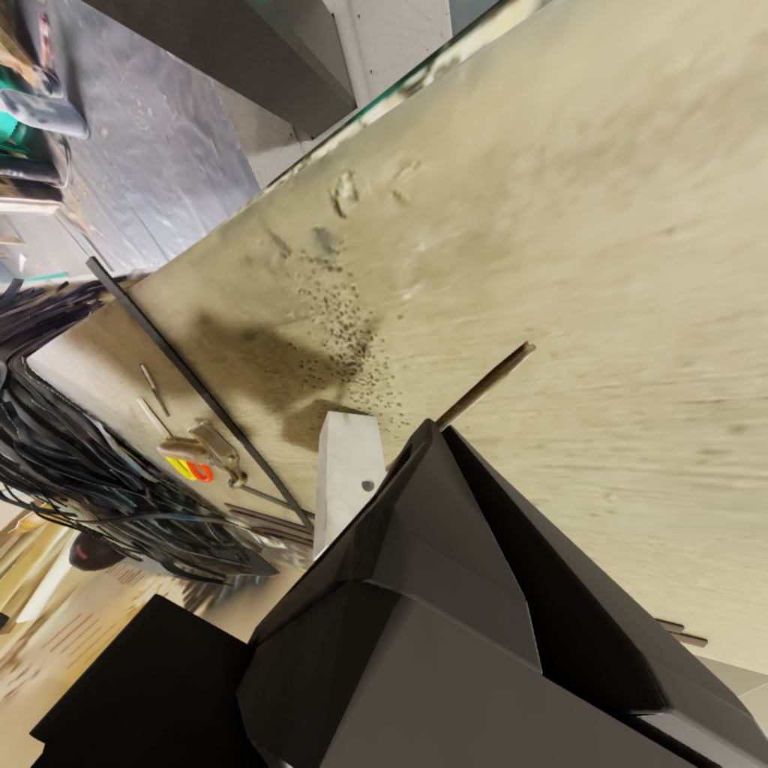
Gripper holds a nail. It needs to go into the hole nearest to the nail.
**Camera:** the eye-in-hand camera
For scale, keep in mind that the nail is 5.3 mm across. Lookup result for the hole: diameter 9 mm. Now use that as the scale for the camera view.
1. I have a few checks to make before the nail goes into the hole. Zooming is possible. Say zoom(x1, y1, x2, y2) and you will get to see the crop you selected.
zoom(340, 430, 440, 530)
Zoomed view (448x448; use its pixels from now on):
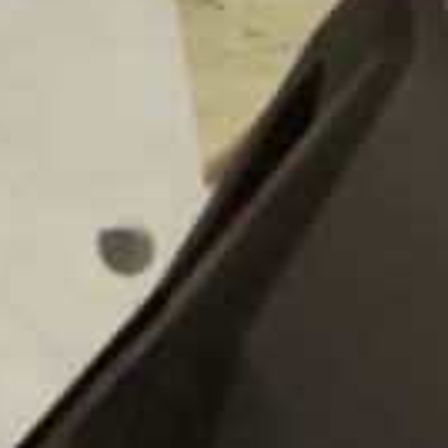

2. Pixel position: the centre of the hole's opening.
(126, 244)

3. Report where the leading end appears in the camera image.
(218, 180)

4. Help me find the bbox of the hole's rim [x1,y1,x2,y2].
[97, 214, 154, 276]

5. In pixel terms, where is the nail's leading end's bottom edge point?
(218, 201)

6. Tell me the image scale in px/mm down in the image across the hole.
6.7

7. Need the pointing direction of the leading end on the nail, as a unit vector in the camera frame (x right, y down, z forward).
[-0.42, 0.63, 0.65]

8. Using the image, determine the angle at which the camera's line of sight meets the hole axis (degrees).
29°

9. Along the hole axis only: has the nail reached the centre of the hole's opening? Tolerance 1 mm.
no

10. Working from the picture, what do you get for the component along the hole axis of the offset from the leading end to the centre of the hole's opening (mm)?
31.5 mm

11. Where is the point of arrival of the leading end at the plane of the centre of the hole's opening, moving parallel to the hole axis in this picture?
(134, 275)

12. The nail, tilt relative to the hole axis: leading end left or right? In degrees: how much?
Can't tell exactly from this view: somewhere between 23° left and 19° right. A closer look or another angle would help.

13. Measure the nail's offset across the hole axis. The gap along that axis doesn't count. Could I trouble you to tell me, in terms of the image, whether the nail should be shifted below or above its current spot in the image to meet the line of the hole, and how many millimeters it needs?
Above, 4.2 mm

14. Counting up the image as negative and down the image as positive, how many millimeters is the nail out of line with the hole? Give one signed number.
+4.2 mm

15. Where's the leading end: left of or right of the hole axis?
right

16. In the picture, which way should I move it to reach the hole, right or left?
left

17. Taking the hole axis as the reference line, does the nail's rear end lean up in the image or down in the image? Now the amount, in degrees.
Can't tell exactly from this view: probably between 30° up and 13° down. I'd look again from closer, or from another side.

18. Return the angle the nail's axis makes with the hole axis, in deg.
4°
